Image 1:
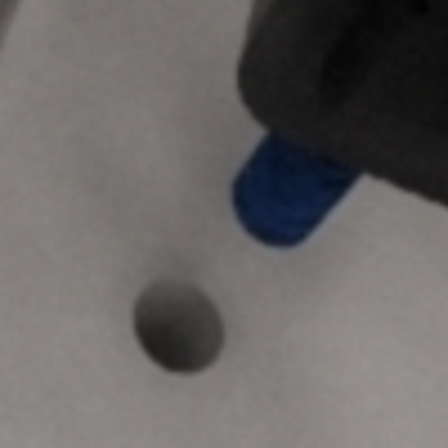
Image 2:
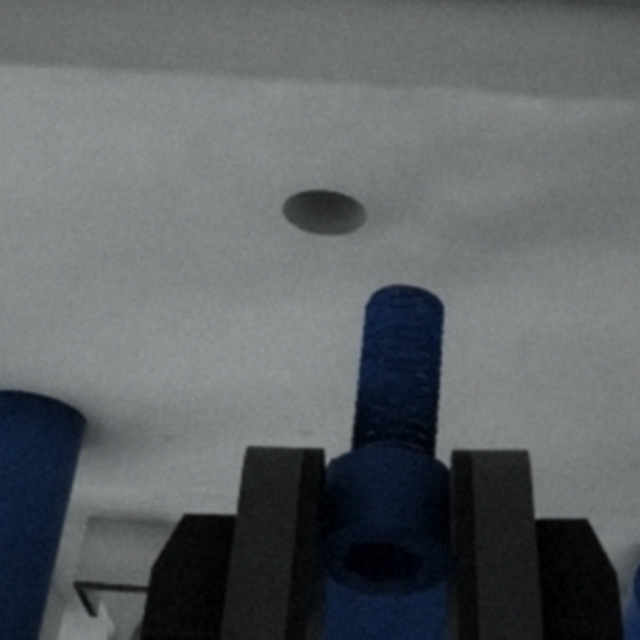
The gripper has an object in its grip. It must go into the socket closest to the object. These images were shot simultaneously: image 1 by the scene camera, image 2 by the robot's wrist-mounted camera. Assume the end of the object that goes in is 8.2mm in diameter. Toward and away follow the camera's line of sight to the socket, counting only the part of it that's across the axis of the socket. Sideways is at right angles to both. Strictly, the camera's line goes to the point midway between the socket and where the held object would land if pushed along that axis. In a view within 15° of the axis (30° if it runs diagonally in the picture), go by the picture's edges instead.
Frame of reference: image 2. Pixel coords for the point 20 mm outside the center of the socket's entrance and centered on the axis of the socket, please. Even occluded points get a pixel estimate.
[302, 388]

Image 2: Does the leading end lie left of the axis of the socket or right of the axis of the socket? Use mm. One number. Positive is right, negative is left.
+9.4

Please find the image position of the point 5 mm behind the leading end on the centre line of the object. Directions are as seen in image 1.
[294, 178]

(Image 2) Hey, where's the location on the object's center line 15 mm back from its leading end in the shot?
[394, 430]

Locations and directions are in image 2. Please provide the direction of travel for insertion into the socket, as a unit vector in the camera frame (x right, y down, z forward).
[0.07, -0.78, 0.62]

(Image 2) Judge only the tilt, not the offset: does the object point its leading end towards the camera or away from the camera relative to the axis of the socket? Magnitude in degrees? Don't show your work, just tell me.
9.6° away

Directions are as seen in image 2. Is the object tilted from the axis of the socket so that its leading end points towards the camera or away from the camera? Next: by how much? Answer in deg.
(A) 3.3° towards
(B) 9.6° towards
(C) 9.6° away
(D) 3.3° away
C

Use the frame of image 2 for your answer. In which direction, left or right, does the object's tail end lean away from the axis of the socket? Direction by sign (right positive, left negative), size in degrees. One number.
-0.4

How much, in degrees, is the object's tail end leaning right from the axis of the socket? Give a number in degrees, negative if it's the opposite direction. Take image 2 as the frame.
-0.4

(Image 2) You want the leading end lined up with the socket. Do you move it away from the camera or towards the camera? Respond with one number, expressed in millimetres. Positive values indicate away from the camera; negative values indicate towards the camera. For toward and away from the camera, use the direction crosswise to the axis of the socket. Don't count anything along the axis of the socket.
-1.5

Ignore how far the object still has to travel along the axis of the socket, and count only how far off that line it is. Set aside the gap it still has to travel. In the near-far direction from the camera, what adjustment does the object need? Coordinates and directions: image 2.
Move it nearer the camera.

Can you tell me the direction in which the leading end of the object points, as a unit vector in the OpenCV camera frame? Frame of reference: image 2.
[0.06, -0.67, 0.74]

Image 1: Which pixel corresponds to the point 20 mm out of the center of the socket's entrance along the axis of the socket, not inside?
[306, 230]

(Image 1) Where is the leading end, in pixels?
[271, 209]

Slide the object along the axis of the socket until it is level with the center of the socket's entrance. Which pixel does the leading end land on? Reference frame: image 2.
[411, 230]

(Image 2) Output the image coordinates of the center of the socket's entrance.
[324, 214]

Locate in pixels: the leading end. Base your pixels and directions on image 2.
[405, 305]

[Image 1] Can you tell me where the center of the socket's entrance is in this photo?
[180, 324]

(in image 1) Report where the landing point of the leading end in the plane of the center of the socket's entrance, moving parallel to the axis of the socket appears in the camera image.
[221, 250]
